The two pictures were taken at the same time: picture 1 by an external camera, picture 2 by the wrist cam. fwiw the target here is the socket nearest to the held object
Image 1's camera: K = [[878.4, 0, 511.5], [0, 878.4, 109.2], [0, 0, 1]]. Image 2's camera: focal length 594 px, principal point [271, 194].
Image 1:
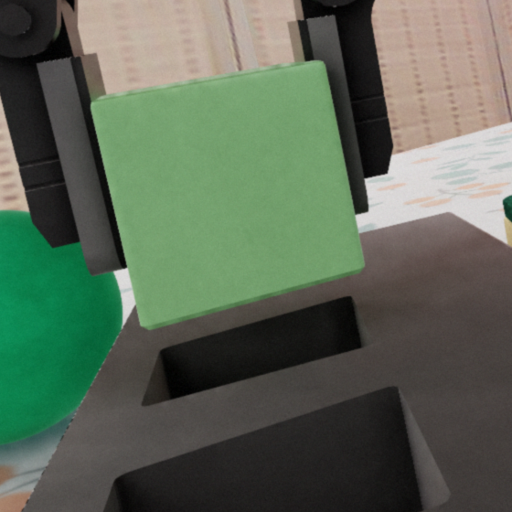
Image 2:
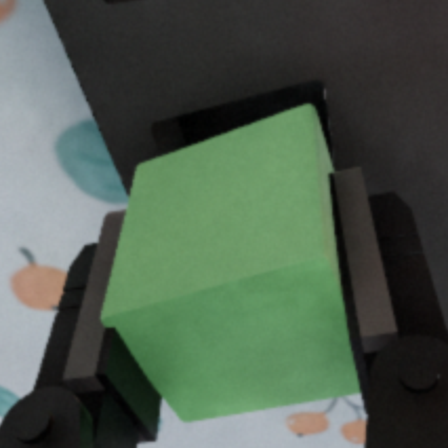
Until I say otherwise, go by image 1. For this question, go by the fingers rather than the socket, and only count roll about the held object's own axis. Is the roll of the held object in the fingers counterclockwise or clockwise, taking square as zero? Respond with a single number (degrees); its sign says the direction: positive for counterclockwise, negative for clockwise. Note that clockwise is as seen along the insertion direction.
5
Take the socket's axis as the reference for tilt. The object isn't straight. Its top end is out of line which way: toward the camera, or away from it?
toward
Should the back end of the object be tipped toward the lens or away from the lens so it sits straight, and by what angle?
Away from the lens, 3°
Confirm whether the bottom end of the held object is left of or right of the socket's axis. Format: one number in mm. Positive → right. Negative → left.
0.2
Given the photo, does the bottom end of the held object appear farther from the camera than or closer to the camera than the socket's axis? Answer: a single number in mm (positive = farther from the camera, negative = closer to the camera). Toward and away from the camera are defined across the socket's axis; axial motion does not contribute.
1.8
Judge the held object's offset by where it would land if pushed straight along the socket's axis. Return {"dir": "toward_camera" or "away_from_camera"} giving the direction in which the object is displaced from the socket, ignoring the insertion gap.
{"dir": "away_from_camera"}
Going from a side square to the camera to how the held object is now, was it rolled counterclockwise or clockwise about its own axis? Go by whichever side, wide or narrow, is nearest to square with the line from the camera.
counterclockwise
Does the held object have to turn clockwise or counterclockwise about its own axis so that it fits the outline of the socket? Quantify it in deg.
6° clockwise
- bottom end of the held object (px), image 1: [247, 277]
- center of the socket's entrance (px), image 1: [260, 344]
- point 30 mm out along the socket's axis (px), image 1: [227, 187]
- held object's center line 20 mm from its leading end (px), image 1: [226, 174]
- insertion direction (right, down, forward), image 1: [0.19, 0.98, 0.07]
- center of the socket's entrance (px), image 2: [250, 168]
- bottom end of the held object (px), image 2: [248, 196]
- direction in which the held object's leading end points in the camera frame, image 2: [-0.02, -0.66, 0.75]
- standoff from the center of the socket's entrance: 12.4 mm
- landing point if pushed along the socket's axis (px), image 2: [249, 162]
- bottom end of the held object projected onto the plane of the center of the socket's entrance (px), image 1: [261, 341]
